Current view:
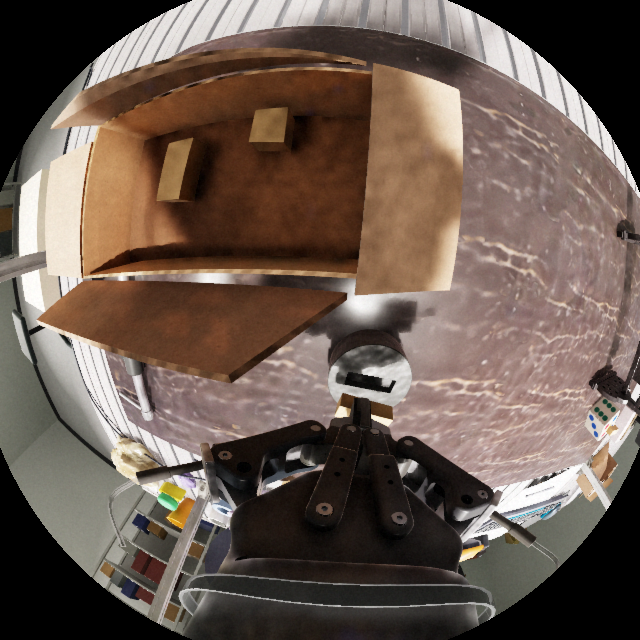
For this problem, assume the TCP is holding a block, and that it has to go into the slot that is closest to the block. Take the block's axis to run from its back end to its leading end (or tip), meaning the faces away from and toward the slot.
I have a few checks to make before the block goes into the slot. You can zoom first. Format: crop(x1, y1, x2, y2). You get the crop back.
crop(300, 340, 420, 460)
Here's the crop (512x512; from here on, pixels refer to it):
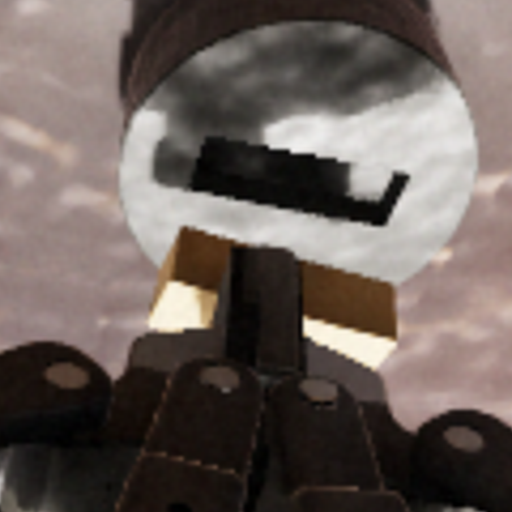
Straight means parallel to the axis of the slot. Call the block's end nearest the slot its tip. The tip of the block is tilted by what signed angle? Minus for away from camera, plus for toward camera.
+3°
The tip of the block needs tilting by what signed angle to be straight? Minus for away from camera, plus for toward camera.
-3°
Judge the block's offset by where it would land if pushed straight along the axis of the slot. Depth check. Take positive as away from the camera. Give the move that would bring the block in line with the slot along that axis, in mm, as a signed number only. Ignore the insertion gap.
-4
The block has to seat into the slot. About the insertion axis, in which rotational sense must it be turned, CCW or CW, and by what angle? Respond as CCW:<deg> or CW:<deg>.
CCW:3
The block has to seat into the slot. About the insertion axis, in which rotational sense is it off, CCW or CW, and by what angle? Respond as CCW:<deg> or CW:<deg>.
CW:3
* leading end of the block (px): (277, 277)
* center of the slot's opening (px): (300, 183)
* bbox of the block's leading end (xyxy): [159, 221, 394, 327]
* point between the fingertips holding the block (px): (251, 297)
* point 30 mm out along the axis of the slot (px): (312, 279)
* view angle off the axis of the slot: 35°
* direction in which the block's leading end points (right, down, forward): [0.21, -0.41, 0.89]
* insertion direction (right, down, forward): [0.11, -0.34, 0.93]
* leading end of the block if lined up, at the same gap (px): (309, 255)
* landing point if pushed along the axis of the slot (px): (271, 204)
